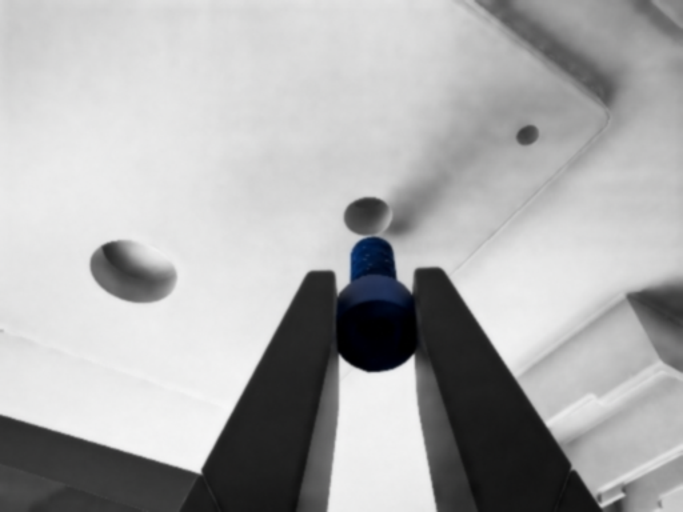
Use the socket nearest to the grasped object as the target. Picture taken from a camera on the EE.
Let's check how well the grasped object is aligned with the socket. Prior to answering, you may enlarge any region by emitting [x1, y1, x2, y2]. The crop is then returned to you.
[210, 120, 520, 430]
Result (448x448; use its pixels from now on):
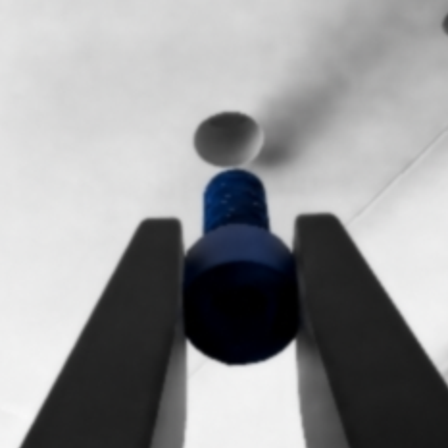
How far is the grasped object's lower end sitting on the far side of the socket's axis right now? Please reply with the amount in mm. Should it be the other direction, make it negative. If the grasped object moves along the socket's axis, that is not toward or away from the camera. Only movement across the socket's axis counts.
5
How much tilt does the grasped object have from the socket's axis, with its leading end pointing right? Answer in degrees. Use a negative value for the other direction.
1
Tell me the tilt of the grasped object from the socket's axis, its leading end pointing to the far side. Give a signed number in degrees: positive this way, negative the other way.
15
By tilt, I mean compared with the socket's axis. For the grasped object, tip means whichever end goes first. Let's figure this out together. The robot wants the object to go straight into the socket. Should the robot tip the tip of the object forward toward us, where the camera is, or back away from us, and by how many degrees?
Forward toward us, 15 degrees.
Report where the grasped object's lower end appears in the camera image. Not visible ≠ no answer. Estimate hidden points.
[234, 195]
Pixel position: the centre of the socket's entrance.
[228, 140]
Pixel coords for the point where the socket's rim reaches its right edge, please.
[262, 138]
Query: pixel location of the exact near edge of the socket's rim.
[226, 112]
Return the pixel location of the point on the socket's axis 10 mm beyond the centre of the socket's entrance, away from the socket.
[232, 189]
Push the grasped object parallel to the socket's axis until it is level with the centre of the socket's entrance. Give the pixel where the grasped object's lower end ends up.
[232, 169]
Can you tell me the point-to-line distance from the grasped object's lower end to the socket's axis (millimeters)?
5
